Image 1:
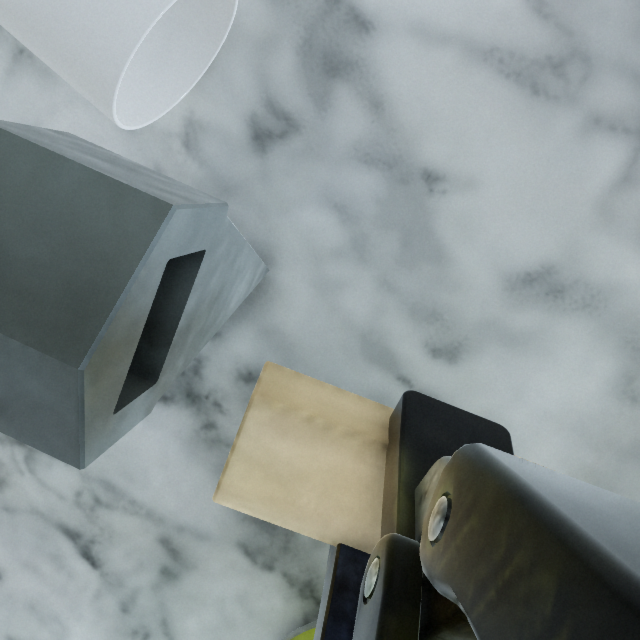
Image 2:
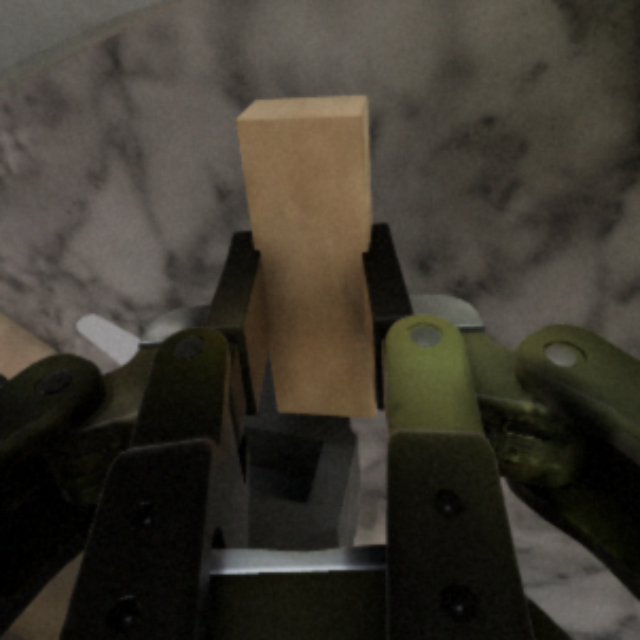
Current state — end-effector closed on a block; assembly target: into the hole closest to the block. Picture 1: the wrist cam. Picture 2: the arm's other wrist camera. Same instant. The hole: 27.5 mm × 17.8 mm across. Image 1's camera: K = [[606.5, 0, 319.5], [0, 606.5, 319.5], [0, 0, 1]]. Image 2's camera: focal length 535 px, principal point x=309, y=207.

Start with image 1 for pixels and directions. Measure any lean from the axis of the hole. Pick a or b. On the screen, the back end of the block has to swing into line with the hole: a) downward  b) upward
a
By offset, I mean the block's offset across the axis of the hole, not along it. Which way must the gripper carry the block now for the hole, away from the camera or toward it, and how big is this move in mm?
Toward the camera, 16.2 mm.
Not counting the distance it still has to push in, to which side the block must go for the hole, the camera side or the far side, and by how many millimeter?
To the camera side, 16.2 mm.
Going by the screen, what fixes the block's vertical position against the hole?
Bring it higher
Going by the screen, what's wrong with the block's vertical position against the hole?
It's low
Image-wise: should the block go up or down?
Up
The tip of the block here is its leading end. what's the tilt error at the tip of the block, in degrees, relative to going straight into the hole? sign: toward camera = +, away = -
+5°
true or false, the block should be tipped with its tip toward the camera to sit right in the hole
false
